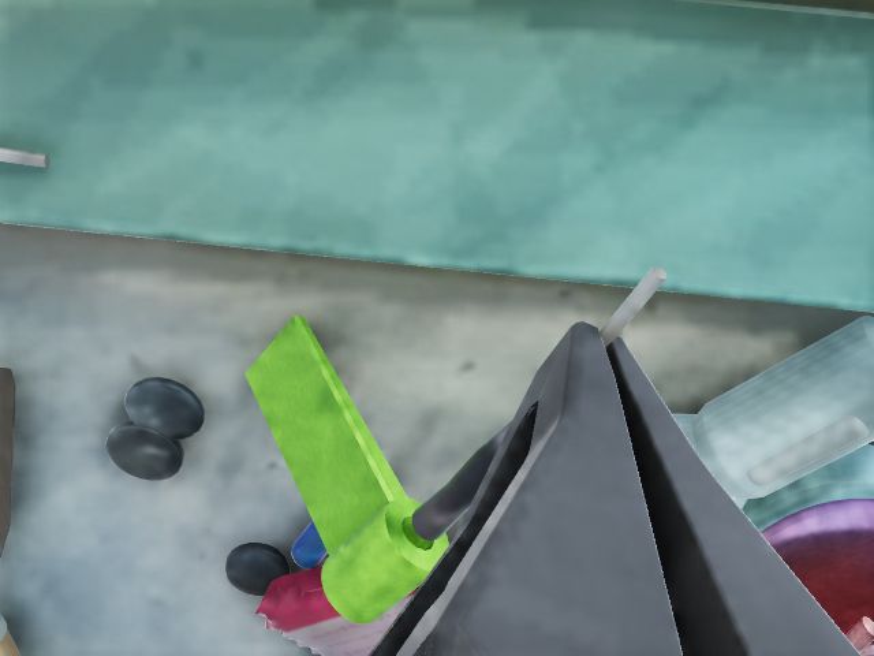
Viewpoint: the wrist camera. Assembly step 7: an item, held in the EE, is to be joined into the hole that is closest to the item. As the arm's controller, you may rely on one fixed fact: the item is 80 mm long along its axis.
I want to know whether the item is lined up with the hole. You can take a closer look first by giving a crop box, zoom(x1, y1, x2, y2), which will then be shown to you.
zoom(300, 390, 530, 620)
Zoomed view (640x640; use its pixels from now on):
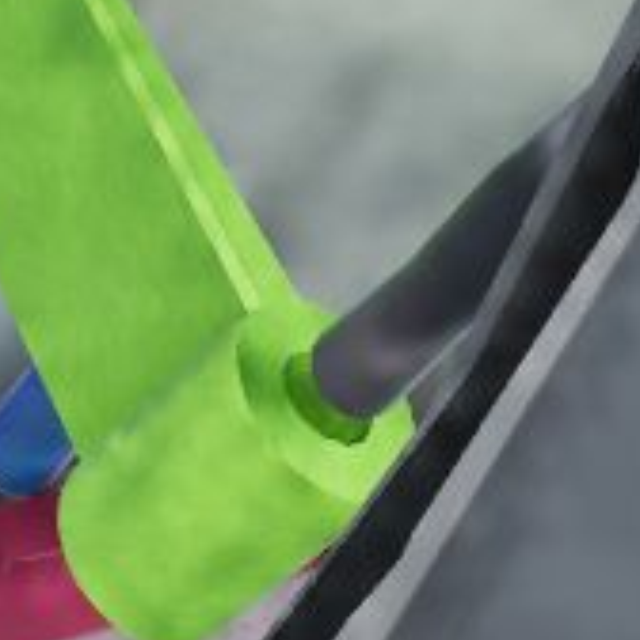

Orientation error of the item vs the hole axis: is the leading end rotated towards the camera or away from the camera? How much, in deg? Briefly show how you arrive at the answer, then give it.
If it were straight, the item would be seen about 53° from end-on
It's seen about 38° from end-on
Its rear end leans 53 - 38 = 15° towards the camera, so its leading end points away from the camera
Final answer: Away, 15°

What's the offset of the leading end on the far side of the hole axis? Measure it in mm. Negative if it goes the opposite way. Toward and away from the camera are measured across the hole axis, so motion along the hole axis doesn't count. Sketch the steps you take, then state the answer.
Leading end at (354, 371), hole at (327, 397)
Gap along the axis ≈ 9.2 mm
Pushed straight in, it lands at (279, 433)
Its miss has a component of 60.5 px towards the camera
Scale that way ≈ 8.15 px/mm
Offset = 60.5 / 8.15 = 7.4 mm
Final answer: -7.4
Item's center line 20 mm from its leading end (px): (493, 256)
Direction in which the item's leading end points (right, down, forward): [-0.49, 0.56, 0.67]
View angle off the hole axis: 52°
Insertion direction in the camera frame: [-0.63, 0.63, 0.45]
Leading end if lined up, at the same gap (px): (400, 336)
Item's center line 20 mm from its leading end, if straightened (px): (530, 224)
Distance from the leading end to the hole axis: 7.4 mm
